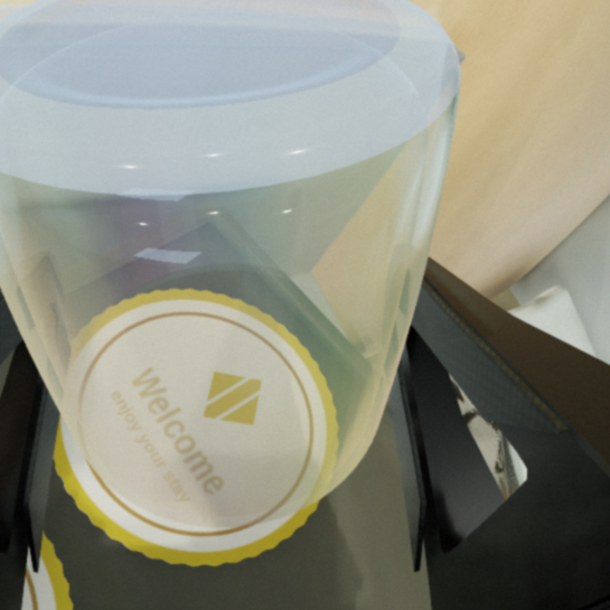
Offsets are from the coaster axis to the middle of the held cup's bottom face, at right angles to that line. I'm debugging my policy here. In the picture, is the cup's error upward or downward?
Upward
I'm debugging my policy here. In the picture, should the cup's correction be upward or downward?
Downward
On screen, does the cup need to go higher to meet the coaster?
No
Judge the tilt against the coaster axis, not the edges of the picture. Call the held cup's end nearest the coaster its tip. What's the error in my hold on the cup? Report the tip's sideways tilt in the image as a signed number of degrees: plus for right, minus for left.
19°
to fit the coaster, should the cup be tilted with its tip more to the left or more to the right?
left
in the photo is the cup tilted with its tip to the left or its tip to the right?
right
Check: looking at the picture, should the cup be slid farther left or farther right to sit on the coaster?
Farther right
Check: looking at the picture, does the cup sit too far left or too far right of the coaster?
Too far left
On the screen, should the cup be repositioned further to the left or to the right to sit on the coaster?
It should be repositioned further to the right.
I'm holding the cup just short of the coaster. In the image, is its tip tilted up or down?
Down
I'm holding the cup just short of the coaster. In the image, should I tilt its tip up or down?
Up
